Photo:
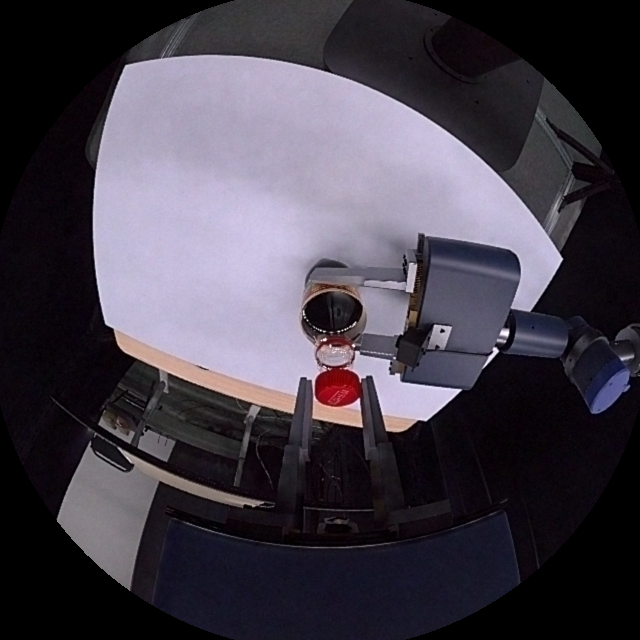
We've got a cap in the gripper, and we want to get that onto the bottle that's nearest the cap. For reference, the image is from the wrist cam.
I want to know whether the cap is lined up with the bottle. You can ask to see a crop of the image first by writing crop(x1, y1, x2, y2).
crop(290, 320, 390, 420)
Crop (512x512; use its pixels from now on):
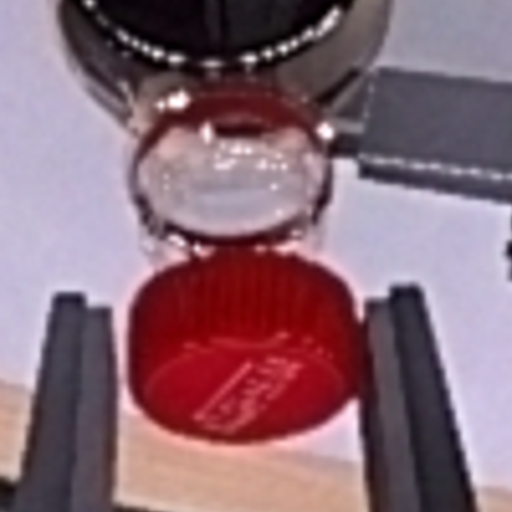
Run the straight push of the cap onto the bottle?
No. Swing the cap's tail end 6 degrees nearer to the camera, pivoting on its leading end. Shift the cap 1.9 mm further from the camera. Then guide it straight on.
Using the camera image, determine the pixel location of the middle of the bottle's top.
(235, 246)
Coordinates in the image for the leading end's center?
(242, 314)
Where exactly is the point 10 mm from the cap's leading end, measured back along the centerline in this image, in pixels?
(244, 379)
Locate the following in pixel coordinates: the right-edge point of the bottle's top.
(326, 240)
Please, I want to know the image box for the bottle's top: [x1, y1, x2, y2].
[145, 181, 324, 303]
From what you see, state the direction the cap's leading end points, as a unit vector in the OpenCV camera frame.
[0.02, -0.65, 0.76]
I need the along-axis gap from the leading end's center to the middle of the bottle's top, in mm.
14.0
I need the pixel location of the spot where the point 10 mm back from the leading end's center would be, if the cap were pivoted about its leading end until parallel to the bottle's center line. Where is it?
(245, 375)
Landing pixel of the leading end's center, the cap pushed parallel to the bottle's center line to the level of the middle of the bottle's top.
(237, 236)
